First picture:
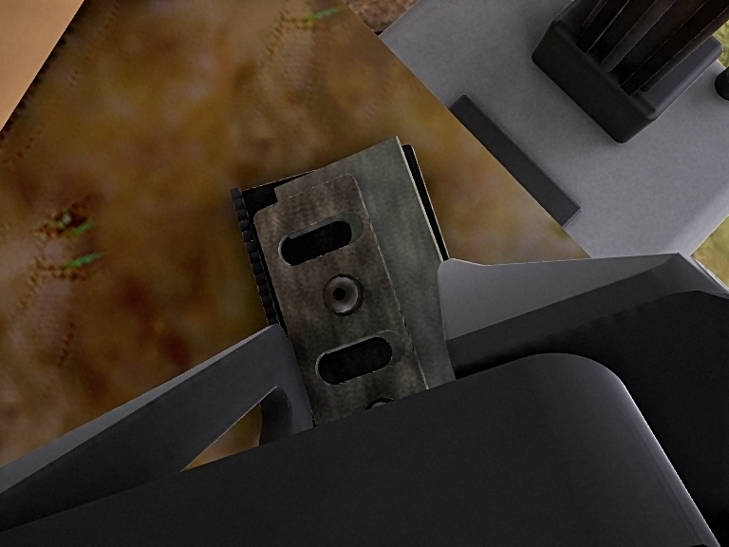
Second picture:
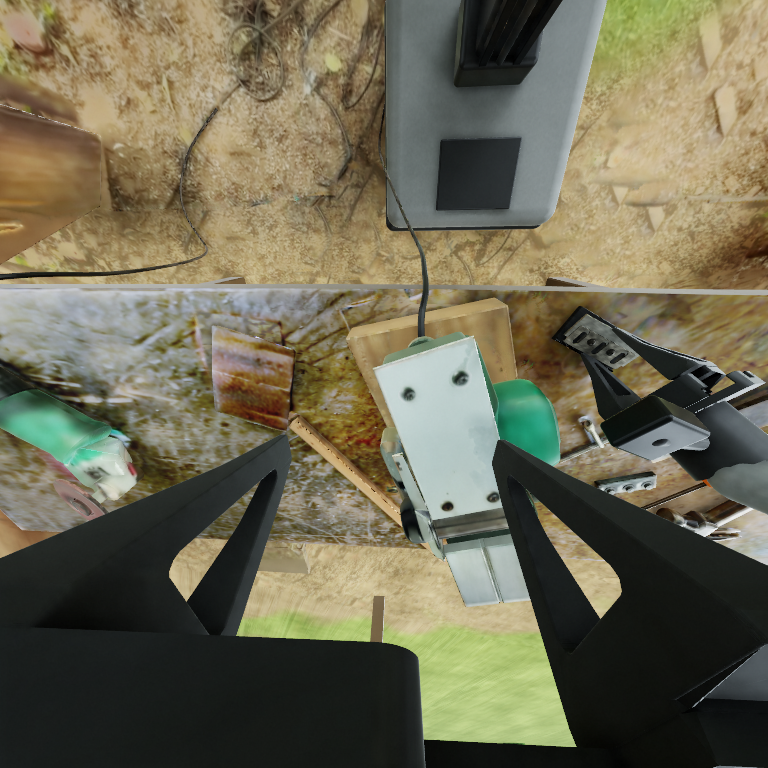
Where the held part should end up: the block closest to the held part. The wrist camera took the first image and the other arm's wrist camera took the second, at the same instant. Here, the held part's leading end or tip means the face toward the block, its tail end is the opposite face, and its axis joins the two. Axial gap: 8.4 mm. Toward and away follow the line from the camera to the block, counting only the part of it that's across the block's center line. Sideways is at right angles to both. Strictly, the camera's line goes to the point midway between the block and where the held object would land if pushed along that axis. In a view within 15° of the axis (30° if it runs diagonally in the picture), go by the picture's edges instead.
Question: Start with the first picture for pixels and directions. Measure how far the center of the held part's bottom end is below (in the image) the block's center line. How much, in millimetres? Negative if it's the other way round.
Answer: 0
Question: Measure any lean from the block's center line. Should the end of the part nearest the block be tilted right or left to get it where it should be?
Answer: left
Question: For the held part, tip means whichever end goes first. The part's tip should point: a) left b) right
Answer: a
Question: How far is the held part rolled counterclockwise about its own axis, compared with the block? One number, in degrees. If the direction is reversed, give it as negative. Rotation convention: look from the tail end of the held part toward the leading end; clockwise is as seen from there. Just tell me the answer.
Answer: 0.4
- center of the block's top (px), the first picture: (380, 352)
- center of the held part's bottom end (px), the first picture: (385, 350)
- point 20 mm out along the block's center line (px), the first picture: (387, 350)
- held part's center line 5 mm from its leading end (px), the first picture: (379, 350)
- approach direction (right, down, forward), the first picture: [-0.04, 0.14, 0.99]
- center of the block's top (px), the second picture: (597, 340)
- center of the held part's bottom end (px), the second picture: (602, 342)
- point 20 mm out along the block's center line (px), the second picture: (609, 346)
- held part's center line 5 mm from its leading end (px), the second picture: (603, 345)
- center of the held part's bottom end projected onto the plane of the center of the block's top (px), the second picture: (597, 340)
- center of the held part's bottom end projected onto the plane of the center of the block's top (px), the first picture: (382, 351)
